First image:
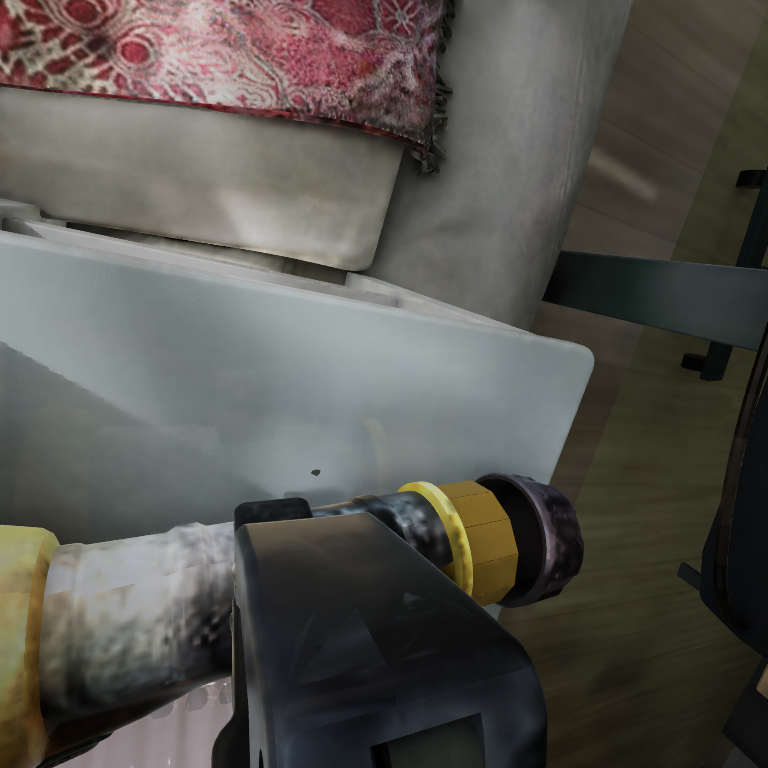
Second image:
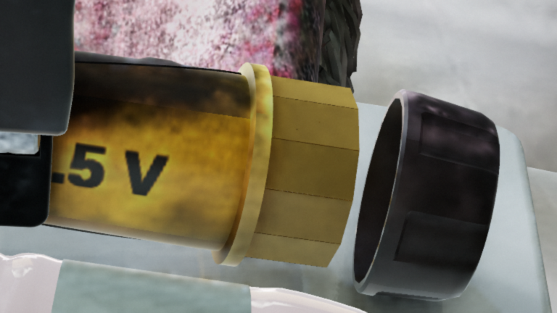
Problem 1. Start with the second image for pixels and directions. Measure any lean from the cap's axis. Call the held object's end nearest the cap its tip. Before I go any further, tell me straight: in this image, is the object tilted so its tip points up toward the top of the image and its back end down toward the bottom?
Yes

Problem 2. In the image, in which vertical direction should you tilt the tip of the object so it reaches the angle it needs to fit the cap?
Down

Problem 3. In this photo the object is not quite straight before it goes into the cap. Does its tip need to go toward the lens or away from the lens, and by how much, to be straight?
Toward the lens, 7°

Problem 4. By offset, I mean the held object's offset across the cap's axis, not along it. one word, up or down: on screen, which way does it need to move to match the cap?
down

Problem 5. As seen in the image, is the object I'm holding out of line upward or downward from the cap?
upward
